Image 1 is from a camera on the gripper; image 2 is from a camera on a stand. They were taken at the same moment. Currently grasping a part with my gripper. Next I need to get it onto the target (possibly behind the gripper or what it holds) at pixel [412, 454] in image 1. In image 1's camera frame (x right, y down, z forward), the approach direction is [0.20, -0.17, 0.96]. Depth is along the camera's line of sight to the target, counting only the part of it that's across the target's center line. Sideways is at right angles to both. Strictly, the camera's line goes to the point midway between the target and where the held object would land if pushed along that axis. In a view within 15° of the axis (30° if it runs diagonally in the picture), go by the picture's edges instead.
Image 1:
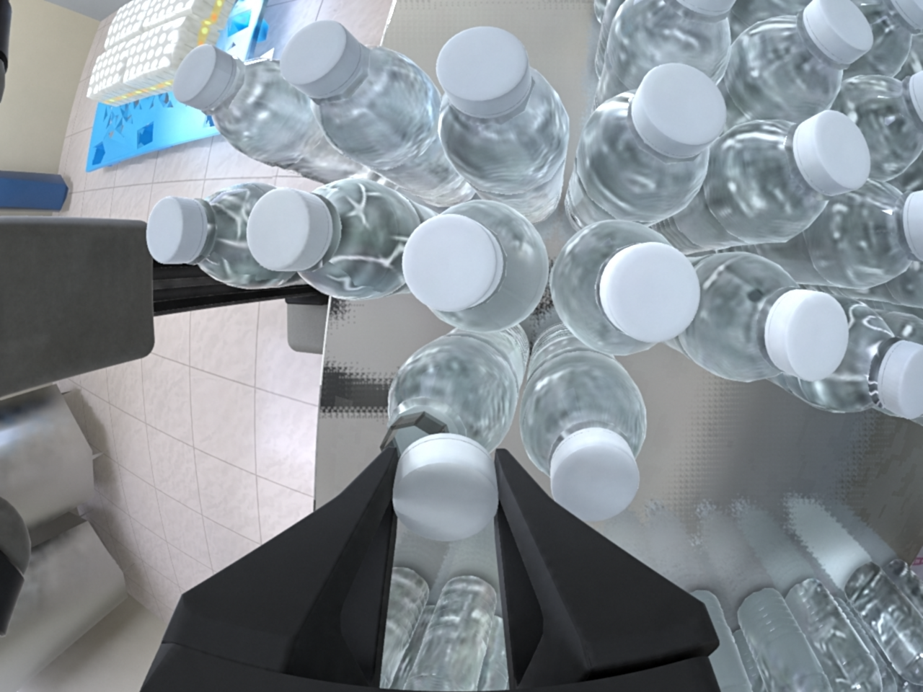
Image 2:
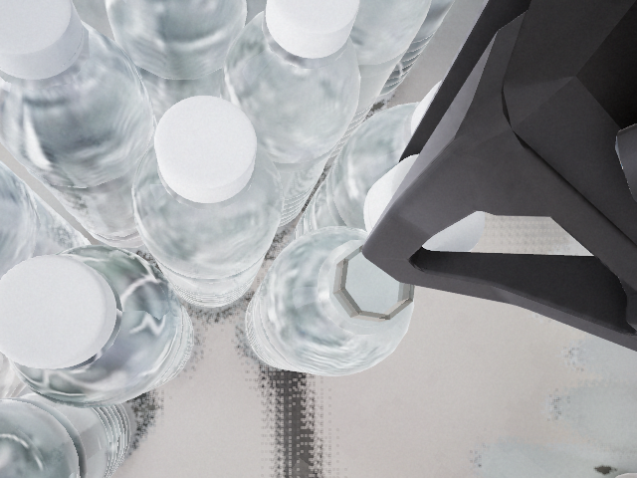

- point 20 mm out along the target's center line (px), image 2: [401, 268]
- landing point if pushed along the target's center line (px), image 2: [394, 233]
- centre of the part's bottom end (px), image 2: [410, 222]

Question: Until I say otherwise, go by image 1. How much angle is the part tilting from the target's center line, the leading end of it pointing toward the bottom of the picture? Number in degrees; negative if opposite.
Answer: -8
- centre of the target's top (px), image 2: [378, 279]
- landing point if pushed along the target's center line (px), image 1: [456, 455]
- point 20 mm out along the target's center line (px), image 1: [391, 482]

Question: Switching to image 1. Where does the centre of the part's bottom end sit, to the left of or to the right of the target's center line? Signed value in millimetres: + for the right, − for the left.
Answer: 14.5
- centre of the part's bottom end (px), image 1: [446, 474]
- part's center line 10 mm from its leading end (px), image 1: [445, 495]

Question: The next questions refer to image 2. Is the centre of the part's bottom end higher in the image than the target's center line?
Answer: yes
